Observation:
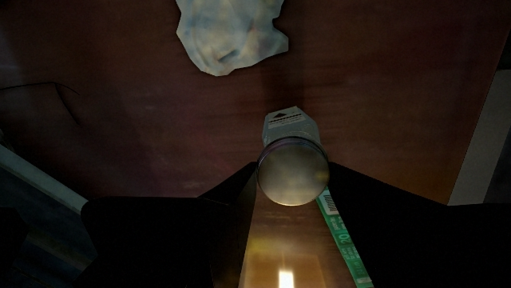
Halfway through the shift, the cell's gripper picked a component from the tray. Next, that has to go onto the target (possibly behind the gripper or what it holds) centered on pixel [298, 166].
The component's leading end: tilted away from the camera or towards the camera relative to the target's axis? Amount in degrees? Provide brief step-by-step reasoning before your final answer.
If it were straight, the component would be seen about 29° from end-on
It's seen about 30° from end-on
Its rear end leans 30 - 29 = 1° away from the camera, so its leading end points towards the camera
Answer: 1° towards
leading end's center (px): (290, 168)
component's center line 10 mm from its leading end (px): (292, 176)
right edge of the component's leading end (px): (326, 159)
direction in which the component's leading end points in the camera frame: [0.08, -0.35, 0.93]
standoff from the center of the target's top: 1.5 mm
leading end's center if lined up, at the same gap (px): (298, 167)
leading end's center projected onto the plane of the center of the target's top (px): (290, 167)
